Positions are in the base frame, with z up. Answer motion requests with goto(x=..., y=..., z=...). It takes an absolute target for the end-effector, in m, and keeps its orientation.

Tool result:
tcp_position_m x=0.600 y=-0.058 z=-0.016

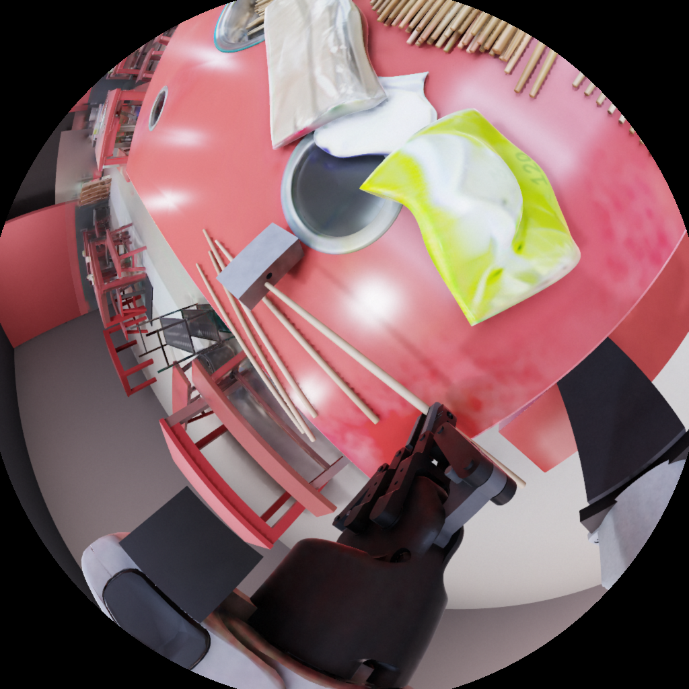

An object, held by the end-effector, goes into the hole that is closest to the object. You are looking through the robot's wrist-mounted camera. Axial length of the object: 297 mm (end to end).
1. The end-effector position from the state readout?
x=0.600 y=-0.058 z=-0.016
